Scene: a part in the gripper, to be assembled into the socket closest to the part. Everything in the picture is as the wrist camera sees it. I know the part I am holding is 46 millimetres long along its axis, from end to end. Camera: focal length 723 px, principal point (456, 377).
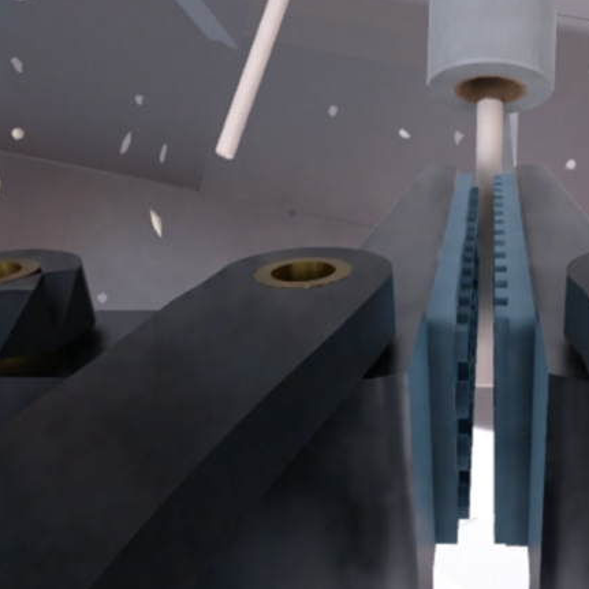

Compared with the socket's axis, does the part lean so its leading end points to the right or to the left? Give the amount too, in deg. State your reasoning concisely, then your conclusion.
Leading end at (490, 100)
30 mm back along its center line: (486, 287)
If it were straight, that would be at (483, 286)
The difference has a component of 2.9 px to the right
At about 6.24 px/mm, that's 2.9 / 6.24 = 0.5 mm
Its rear end leans asin(0.5 / 30) = 1° that way, so its leading end points to the left
=> 1 degree left
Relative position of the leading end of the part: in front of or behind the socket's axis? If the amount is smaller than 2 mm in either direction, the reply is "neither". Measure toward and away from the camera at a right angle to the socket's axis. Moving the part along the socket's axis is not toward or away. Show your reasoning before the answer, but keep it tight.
Leading end at (490, 100), socket at (490, 90)
Gap along the axis ≈ 0.2 mm
Pushed straight in, it lands at (490, 99)
Its miss has a component of 9.2 px away from the viewer
Scale that way ≈ 2.59 px/mm
Offset = 9.2 / 2.59 = 3.6 mm
=> Behind
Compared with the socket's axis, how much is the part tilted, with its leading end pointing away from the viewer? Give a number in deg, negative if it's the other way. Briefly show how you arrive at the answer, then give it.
Leading end at (490, 100)
30 mm back along its center line: (486, 287)
If it were straight, that would be at (483, 286)
The difference has a component of 0.7 px away from the viewer
At about 0.91 px/mm, that's 0.7 / 0.91 = 0.8 mm
Its rear end leans asin(0.8 / 30) = 2° that way, so its leading end points toward the viewer
=> -2
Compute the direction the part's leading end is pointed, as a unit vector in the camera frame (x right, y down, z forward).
[0.02, -1.00, -0.01]
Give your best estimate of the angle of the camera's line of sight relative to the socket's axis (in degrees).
67
